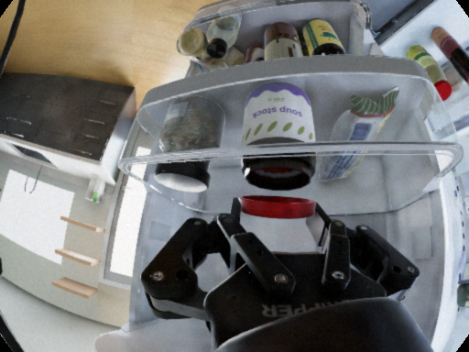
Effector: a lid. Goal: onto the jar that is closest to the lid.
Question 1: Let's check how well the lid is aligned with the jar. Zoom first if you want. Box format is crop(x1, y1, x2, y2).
crop(220, 130, 340, 250)
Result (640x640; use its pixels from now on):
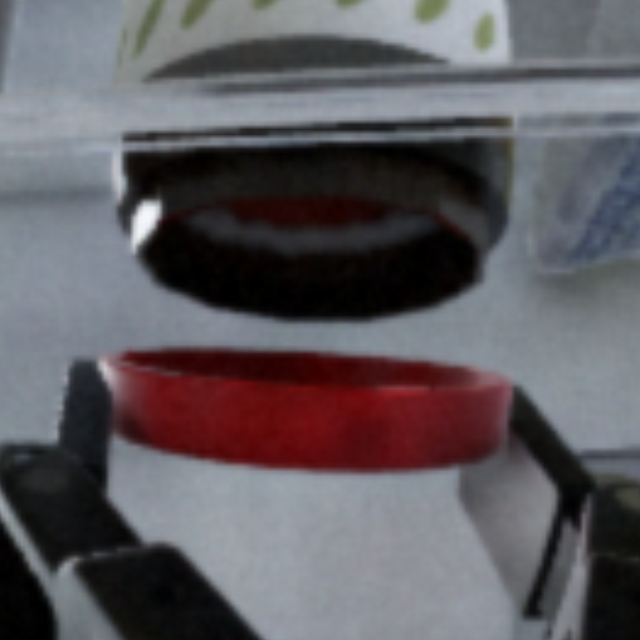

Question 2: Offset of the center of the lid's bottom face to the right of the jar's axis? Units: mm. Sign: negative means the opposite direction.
0.1

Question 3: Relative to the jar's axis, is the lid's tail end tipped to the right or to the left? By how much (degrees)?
0 degrees

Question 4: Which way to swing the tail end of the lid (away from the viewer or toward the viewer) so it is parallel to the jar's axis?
Toward

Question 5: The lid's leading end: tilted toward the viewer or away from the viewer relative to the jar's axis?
Toward
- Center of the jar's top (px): (310, 269)
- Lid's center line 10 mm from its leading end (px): (302, 429)
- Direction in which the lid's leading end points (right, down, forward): [0.05, -1.00, 0.02]
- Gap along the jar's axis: 15.8 mm
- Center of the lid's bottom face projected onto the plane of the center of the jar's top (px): (311, 270)
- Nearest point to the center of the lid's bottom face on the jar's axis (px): (306, 365)
